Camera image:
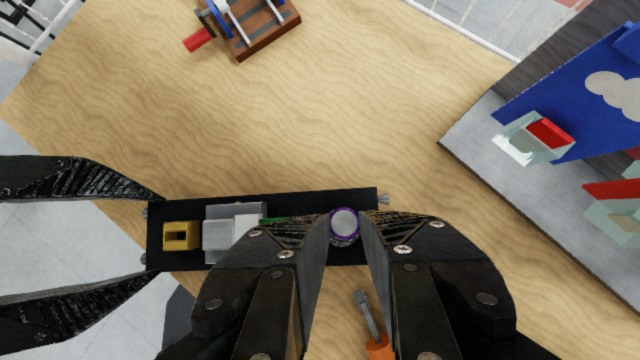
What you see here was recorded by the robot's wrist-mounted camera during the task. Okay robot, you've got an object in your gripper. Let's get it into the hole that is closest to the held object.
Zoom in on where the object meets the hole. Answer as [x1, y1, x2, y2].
[280, 170, 380, 270]
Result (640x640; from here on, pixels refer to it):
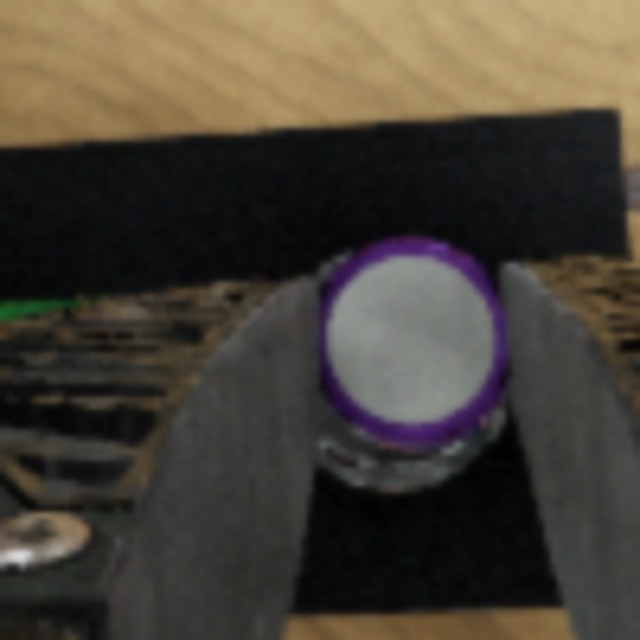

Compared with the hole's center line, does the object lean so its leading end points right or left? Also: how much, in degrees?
1° right

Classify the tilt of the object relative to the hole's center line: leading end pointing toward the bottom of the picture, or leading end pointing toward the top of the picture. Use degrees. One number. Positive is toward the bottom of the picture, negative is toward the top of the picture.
11

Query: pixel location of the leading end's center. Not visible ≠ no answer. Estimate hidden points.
(413, 353)

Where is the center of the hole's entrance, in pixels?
(392, 367)

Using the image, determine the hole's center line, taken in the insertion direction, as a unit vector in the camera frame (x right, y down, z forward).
[0.10, 0.12, 0.99]

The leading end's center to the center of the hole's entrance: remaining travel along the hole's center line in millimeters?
Hard to tell from nearly end-on: about 0 to 10 mm. A look from the side would settle it.

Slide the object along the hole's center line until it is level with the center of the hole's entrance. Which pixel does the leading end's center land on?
(413, 352)

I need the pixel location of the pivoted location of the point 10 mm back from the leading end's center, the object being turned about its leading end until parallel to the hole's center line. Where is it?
(413, 360)
